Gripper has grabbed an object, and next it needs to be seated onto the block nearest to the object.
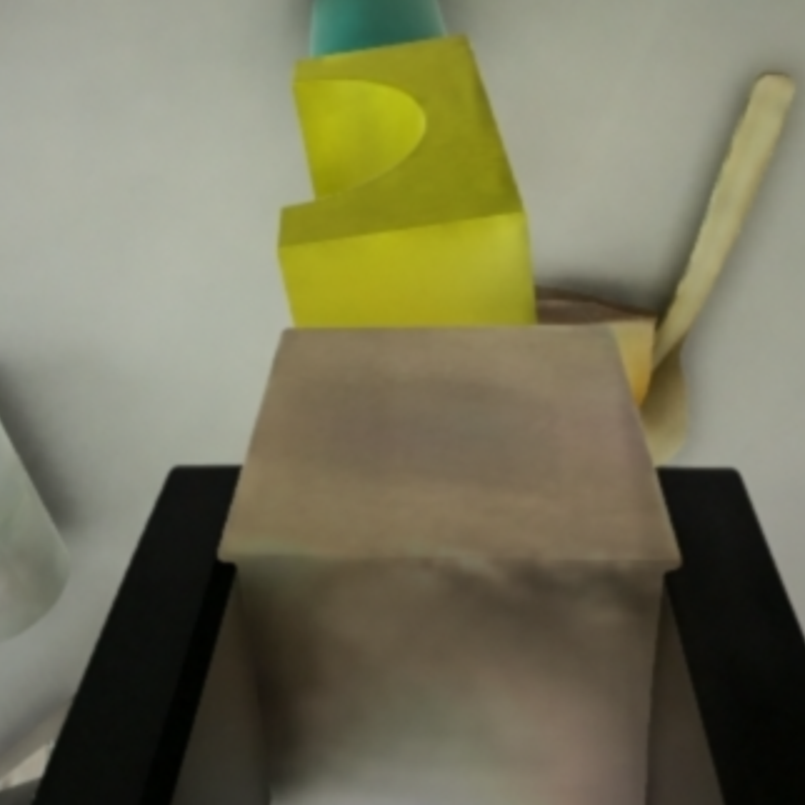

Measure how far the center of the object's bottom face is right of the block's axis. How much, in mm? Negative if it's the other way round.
1.6
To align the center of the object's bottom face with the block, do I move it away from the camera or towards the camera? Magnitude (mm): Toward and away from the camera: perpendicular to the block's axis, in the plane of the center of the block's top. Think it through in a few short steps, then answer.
Leading end at (448, 458), block at (416, 332)
Gap along the axis ≈ 32.0 mm
Pushed straight on, it lands at (422, 269)
Its miss has a component of 61.8 px towards the camera
Scale that way ≈ 6.86 px/mm
Offset = 61.8 / 6.86 = 9.0 mm
Answer: 9.0 mm away
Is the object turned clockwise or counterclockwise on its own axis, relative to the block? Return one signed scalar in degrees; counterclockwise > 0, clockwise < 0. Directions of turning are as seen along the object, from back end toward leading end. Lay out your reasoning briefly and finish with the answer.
Across its leading end, its midline runs from (294, 458) to (607, 458)
Matched to the block, that would run from (296, 470) to (607, 446)
So it's rolled about 6° clockwise
Answer: -6
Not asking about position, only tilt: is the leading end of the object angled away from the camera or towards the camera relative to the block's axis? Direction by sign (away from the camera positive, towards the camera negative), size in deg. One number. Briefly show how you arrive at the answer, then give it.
Leading end at (448, 458)
20 mm back along its center line: (448, 627)
If it were straight, that would be at (474, 646)
The difference has a component of 19.9 px towards the camera
At about 8.93 px/mm, that's 19.9 / 8.93 = 2.2 mm
Its back end leans asin(2.2 / 20) = 6° that way, so its leading end points away from the camera
Answer: 6
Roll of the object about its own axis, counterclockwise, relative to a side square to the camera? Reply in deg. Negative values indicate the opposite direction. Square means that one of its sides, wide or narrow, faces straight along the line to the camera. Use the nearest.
1
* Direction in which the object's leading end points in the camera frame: [0.08, -0.41, 0.91]
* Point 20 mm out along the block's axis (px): (429, 444)
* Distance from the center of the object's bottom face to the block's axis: 9.2 mm
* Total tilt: 8 degrees
